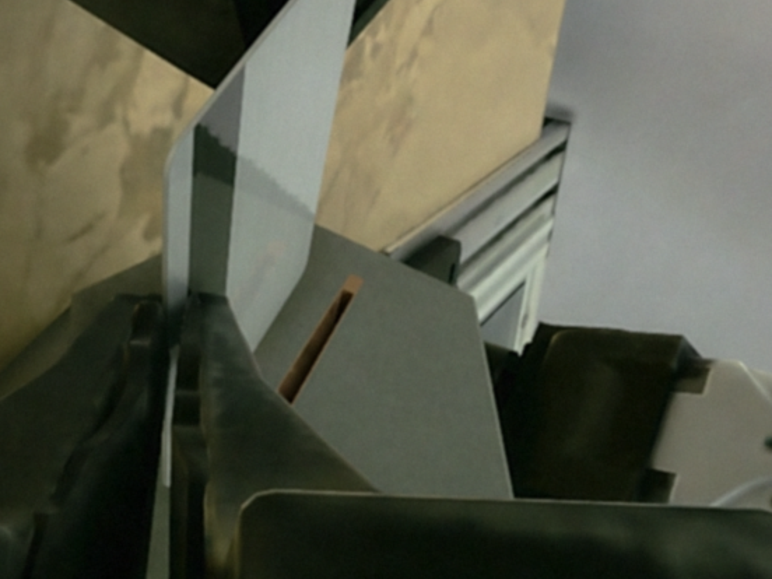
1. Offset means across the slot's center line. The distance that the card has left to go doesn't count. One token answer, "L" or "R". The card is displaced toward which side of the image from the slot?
L
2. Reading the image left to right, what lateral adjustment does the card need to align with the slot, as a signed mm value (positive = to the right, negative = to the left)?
+8.9 mm
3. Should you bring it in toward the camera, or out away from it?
In toward the camera
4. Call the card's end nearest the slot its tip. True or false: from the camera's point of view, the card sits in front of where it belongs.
False
